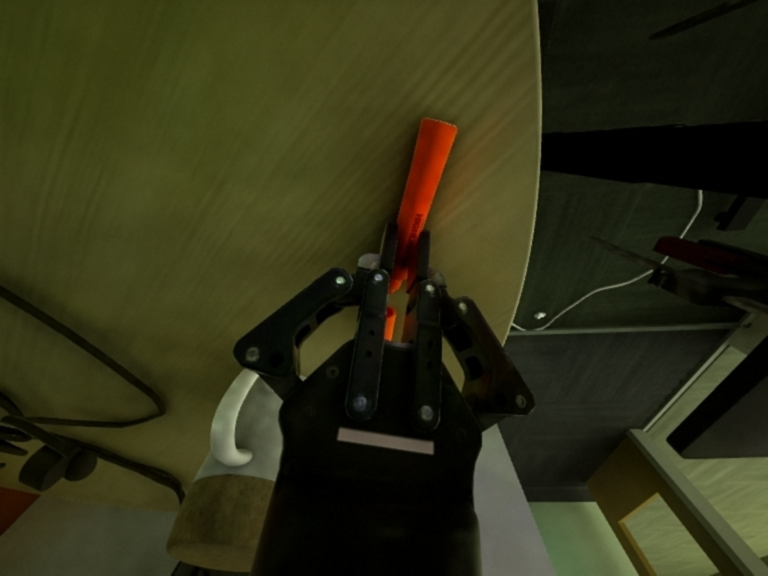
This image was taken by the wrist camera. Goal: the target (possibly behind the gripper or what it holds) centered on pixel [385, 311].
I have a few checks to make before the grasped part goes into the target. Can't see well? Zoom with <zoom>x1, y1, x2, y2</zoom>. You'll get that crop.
<zoom>340, 240, 440, 340</zoom>
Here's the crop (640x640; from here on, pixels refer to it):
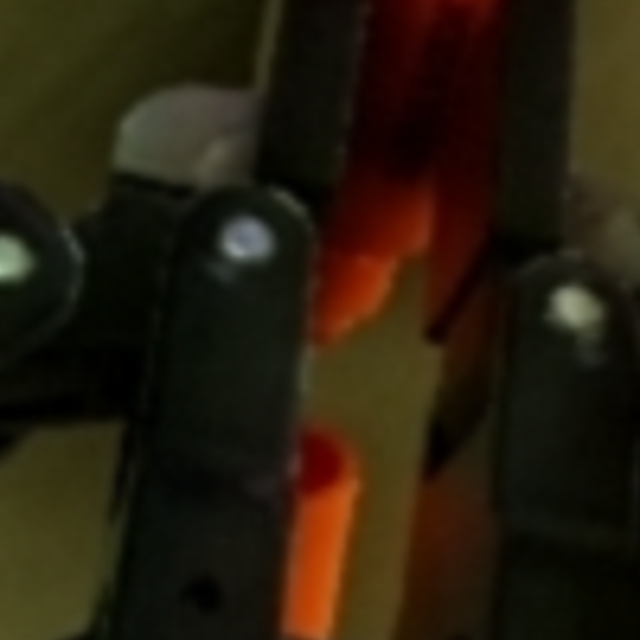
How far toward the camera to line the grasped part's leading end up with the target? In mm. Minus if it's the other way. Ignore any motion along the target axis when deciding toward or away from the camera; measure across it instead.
1.5
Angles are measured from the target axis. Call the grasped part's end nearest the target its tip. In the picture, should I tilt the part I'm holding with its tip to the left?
No
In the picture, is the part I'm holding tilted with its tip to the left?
Yes
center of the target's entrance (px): (292, 459)
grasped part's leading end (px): (312, 352)
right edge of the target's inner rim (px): (343, 467)
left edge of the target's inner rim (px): (242, 451)
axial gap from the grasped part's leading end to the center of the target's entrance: 14.5 mm
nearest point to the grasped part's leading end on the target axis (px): (308, 359)
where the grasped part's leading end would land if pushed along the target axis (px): (296, 452)
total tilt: 7 degrees
